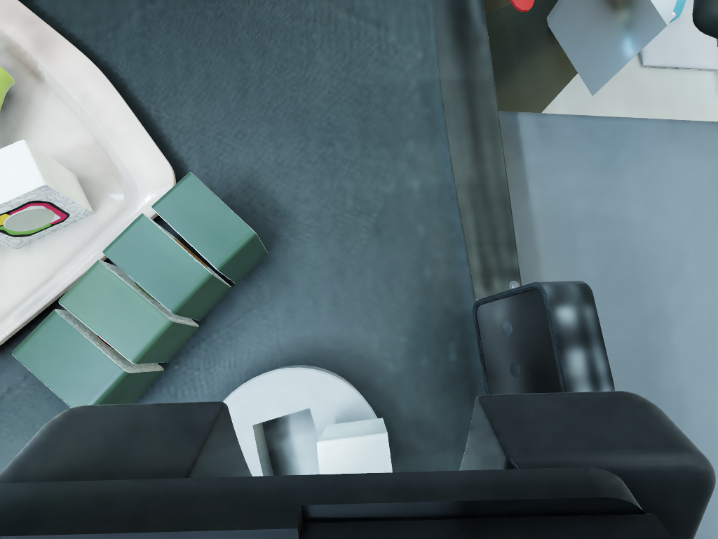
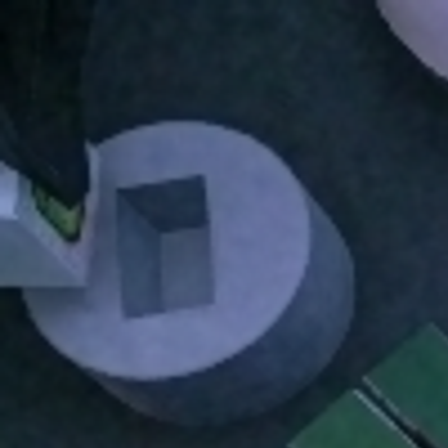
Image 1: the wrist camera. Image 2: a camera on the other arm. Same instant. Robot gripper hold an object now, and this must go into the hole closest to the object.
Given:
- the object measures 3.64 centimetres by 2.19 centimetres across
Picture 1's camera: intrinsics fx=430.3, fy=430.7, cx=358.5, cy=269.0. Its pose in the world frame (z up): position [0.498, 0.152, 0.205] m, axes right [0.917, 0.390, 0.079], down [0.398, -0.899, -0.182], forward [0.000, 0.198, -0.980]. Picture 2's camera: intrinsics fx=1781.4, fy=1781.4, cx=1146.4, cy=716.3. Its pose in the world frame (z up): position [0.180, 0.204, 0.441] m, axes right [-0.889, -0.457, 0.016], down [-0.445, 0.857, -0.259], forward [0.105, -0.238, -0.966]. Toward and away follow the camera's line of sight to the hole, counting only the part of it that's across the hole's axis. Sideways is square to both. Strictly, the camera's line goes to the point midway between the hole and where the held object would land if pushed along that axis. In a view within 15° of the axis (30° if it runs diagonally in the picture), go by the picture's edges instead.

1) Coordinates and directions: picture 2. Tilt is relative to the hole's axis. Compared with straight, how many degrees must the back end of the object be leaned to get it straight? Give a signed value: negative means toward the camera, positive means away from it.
+5°

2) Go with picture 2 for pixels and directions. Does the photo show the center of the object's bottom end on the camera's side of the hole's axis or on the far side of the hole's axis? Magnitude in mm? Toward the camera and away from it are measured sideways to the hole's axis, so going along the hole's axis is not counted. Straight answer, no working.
Far side, 20.2 mm

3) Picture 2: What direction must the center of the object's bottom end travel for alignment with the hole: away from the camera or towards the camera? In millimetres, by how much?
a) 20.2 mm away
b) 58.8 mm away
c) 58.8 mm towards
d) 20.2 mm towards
d

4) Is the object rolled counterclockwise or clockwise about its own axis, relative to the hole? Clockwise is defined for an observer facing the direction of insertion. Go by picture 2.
Clockwise

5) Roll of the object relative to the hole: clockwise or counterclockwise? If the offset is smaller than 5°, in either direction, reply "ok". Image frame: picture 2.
Clockwise
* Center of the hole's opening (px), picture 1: (293, 466)
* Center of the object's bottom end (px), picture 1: (360, 472)
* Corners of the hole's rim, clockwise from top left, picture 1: (251, 425), (310, 407), (336, 508), (275, 528)
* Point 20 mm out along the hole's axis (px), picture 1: (289, 482)
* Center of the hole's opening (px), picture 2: (164, 246)
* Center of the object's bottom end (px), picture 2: (50, 221)
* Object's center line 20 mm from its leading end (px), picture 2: (9, 180)
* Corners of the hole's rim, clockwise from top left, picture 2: (113, 189), (205, 174), (215, 304), (122, 320)
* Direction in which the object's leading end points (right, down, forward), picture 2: [-0.11, 0.22, 0.97]
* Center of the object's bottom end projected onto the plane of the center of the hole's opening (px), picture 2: (67, 236)
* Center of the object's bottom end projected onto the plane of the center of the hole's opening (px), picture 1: (359, 467)

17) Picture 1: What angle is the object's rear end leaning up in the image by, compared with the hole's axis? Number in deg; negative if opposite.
2
